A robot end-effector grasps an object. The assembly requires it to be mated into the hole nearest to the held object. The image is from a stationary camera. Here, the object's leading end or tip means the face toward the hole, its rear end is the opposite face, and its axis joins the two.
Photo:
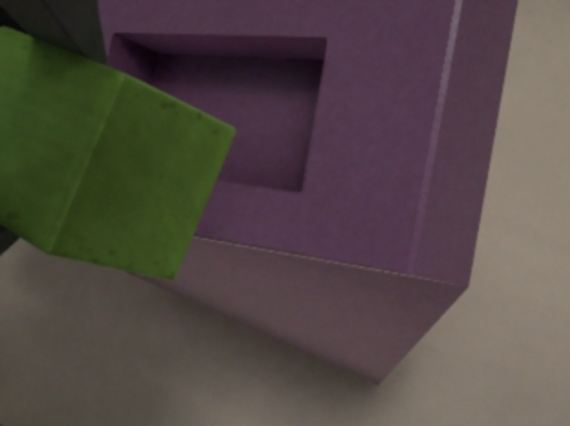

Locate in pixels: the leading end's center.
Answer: (98, 153)
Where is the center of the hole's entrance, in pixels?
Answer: (198, 105)
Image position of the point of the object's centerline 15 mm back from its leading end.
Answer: (33, 129)
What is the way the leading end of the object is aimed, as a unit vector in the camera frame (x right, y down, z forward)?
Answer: [0.45, 0.23, 0.86]
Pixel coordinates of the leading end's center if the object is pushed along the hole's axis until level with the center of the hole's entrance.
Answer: (217, 186)
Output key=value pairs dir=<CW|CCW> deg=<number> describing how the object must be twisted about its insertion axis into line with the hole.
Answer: dir=CCW deg=13
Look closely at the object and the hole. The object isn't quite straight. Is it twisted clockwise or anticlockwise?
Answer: clockwise
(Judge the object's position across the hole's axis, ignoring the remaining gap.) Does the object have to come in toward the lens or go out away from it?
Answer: out
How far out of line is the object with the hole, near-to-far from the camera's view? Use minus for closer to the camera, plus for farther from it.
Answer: -13.5 mm
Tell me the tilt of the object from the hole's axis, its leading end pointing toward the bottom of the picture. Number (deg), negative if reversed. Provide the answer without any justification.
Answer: 4
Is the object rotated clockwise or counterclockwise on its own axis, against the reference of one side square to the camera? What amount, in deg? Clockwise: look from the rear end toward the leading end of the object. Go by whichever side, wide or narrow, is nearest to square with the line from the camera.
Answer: 4° clockwise
